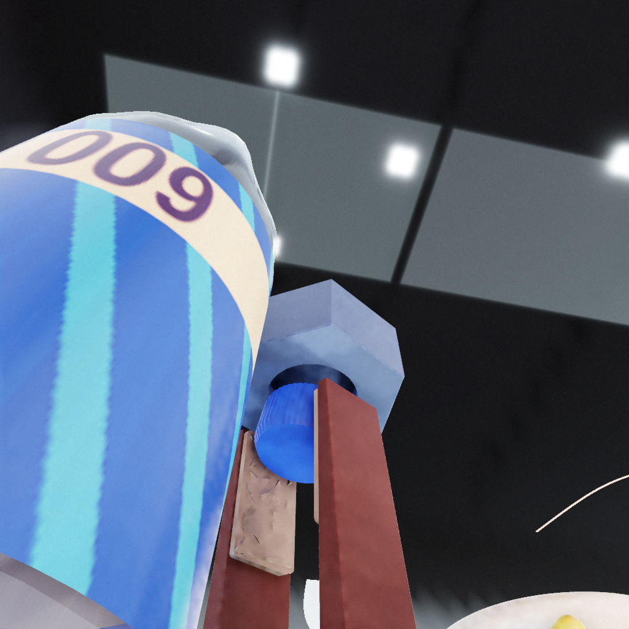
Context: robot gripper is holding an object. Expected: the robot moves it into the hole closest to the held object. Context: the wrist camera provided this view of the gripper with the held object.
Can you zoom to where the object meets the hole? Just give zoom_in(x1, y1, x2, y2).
zoom_in(220, 310, 390, 480)
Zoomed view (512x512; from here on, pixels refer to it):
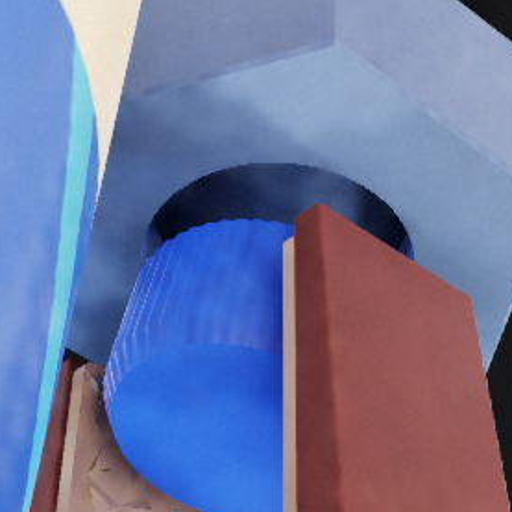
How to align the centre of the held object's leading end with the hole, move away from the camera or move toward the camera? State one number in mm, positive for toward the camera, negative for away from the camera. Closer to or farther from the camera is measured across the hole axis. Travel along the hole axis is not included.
3.0
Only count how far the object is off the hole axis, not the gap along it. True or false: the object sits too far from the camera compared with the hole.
True
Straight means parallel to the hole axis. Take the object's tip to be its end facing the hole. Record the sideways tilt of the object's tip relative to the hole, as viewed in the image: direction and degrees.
Right, 7°
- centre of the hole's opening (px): (277, 267)
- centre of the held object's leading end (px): (266, 321)
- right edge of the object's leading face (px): (402, 342)
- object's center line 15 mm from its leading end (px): (241, 429)
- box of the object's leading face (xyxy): [133, 218, 401, 414]
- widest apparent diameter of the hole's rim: 273 px
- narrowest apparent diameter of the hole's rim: 197 px
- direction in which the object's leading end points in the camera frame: [0.16, -0.55, 0.82]
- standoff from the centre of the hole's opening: 5.5 mm
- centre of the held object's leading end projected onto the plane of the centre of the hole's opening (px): (268, 285)
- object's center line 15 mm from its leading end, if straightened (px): (259, 432)
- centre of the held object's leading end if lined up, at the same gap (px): (275, 303)
